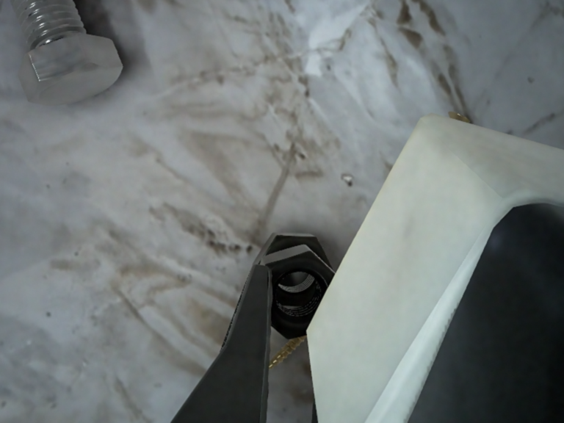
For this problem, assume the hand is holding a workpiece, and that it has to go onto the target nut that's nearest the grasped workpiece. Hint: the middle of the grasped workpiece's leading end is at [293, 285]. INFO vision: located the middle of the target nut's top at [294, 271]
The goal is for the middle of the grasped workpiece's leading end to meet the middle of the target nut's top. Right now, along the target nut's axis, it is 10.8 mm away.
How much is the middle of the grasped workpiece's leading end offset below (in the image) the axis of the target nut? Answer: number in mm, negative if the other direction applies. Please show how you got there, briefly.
Leading end at [293, 285], target nut at [294, 271]
Gap along the axis ≈ 10.8 mm
Pushed straight on, it lands at [287, 279]
Its miss has a component of 7.7 px down in the image
Scale that way ≈ 3.42 px/mm
Offset = 7.7 / 3.42 = 2.3 mm
=> +2.3
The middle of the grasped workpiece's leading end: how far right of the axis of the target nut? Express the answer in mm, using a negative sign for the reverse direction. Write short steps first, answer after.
Leading end at [293, 285], target nut at [294, 271]
Gap along the axis ≈ 10.8 mm
Pushed straight on, it lands at [287, 279]
Its miss has a component of 7.1 px left
Scale that way ≈ 3.4 px/mm
Offset = 7.1 / 3.4 = 2.1 mm
=> -2.1
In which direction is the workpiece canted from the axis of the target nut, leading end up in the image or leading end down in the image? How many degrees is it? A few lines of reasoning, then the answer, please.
Leading end at [293, 285]
10 mm back along its center line: [298, 294]
If it were straight, that would be at [298, 292]
The difference has a component of 2.8 px down in the image
At about 3.87 px/mm, that's 2.8 / 3.87 = 0.7 mm
Its tail end leans asin(0.7 / 10) = 4° that way, so its leading end points up in the image
=> Up, 4 degrees
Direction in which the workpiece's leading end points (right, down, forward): [-0.12, -0.11, 0.99]
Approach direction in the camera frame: [-0.13, -0.04, 0.99]
